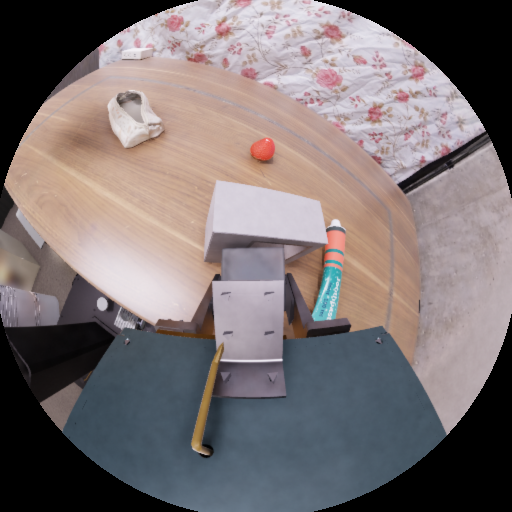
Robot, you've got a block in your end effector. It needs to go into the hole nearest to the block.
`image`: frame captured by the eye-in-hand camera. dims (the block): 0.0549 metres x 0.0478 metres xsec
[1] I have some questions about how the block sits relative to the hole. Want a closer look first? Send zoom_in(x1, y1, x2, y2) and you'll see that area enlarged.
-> zoom_in(140, 110, 350, 320)
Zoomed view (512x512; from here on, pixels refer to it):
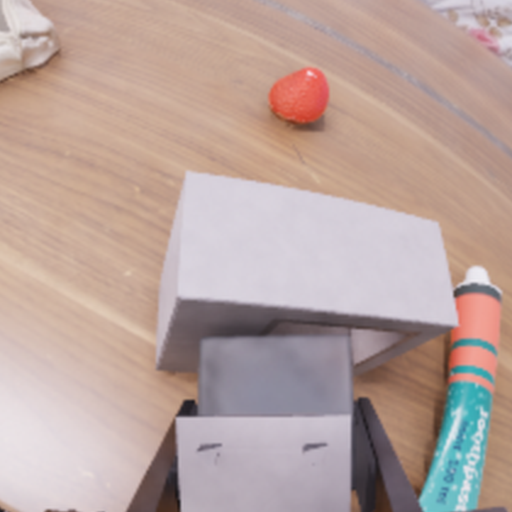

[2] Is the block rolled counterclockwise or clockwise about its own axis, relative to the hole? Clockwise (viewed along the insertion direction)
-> counterclockwise

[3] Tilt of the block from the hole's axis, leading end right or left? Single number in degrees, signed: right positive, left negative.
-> 2

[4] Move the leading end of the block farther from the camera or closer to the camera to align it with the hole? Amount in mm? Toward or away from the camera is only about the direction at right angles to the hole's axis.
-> Can't tell exactly from this view: probably between 5.0 mm closer and 10.0 mm farther. A closer look or another angle would help.
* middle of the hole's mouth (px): [323, 347]
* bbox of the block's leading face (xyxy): [199, 333, 350, 366]
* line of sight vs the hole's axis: 73 degrees
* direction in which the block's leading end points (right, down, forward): [-0.02, -0.97, 0.26]
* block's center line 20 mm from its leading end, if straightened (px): [277, 400]
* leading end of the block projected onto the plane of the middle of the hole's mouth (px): [275, 345]
